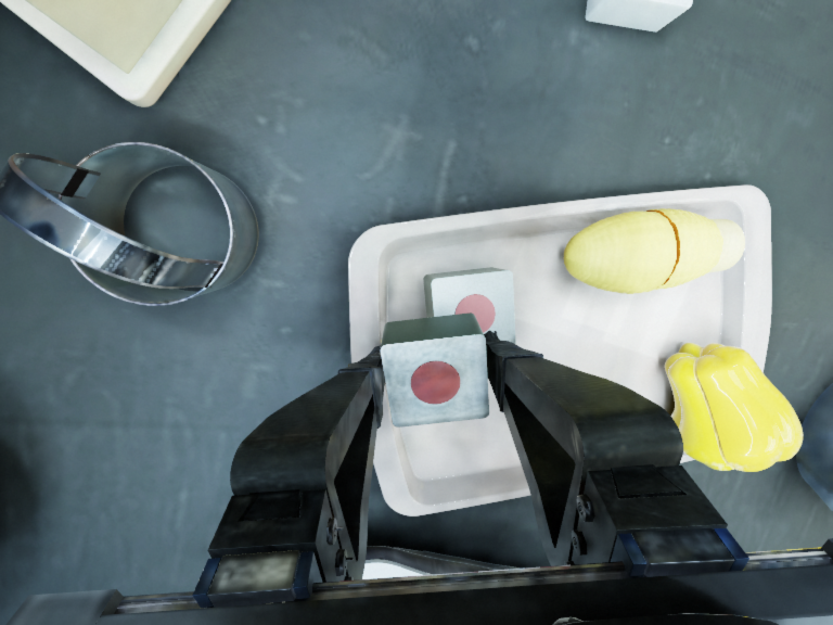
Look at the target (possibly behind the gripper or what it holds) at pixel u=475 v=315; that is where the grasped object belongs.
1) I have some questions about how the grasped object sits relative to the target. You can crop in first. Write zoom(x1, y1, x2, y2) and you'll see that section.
zoom(290, 130, 630, 470)
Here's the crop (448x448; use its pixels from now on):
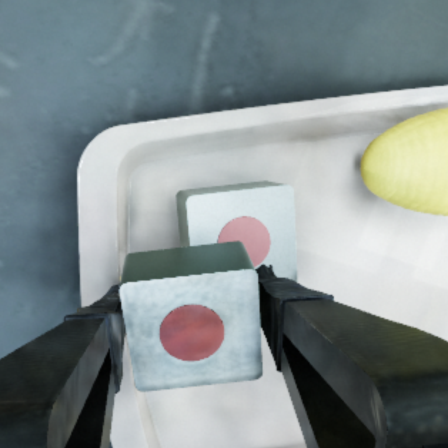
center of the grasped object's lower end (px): (189, 297)
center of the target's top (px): (244, 243)
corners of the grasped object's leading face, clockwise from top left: (123, 252), (243, 239), (249, 338), (138, 350)
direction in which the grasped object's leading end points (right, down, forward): [-0.02, -0.36, 0.93]
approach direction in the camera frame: [-0.14, -0.19, 0.97]
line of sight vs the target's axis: 21°
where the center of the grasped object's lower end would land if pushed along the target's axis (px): (185, 291)
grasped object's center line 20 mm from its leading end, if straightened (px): (202, 318)
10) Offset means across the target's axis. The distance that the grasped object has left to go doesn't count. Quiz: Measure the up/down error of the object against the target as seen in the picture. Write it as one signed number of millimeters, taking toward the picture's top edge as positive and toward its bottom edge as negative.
-15.8 mm
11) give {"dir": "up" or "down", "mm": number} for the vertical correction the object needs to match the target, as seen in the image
{"dir": "up", "mm": 15.8}
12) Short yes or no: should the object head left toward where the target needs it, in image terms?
No
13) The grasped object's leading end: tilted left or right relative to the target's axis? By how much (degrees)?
right, 7°
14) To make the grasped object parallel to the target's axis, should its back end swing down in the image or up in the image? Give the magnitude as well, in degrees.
up, 10°
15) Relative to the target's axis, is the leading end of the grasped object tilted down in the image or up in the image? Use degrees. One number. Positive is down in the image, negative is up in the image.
-10
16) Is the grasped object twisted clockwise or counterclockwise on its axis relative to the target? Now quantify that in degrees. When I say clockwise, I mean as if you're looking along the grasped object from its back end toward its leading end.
counterclockwise, 2°
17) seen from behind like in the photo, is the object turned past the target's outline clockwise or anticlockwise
anticlockwise
